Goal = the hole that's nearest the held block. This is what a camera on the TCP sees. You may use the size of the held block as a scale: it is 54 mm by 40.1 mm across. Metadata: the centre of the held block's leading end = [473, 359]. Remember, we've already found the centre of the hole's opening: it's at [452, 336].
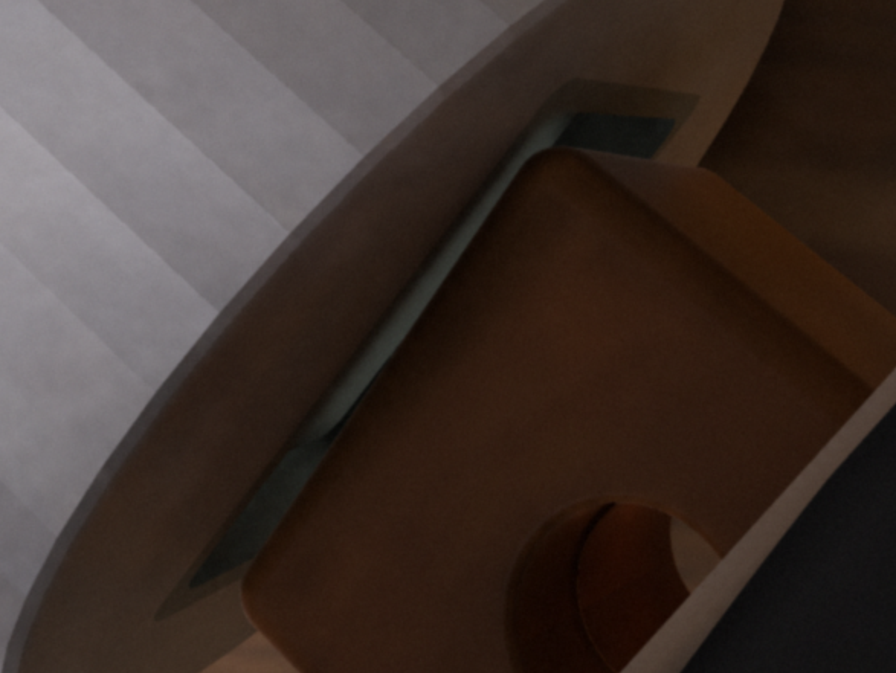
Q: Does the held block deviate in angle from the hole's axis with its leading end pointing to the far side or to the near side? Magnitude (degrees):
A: Far side, 7 degrees
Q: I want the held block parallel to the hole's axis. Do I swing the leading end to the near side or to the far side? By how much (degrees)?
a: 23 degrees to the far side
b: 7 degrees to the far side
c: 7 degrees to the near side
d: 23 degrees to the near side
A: c
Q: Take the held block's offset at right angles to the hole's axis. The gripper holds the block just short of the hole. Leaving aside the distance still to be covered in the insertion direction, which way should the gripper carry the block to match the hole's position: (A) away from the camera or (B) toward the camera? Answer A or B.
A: A
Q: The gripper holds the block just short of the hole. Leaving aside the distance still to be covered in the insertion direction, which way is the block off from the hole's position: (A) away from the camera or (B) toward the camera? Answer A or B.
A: B
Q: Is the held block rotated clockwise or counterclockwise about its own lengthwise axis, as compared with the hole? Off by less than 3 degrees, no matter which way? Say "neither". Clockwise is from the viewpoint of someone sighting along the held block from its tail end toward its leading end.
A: neither
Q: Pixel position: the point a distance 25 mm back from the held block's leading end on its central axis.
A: [659, 525]
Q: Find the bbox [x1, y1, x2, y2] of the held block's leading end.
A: [219, 133, 689, 593]
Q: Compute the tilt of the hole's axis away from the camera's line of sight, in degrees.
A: 77 degrees
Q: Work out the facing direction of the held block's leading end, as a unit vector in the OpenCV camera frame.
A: [-0.73, -0.62, 0.27]
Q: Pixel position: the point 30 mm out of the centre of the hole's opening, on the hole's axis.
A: [667, 534]
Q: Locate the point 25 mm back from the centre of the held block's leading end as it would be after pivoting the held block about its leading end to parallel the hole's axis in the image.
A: [659, 529]
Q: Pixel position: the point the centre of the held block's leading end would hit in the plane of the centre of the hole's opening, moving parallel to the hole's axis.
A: [442, 331]
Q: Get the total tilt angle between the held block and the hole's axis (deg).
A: 7 degrees
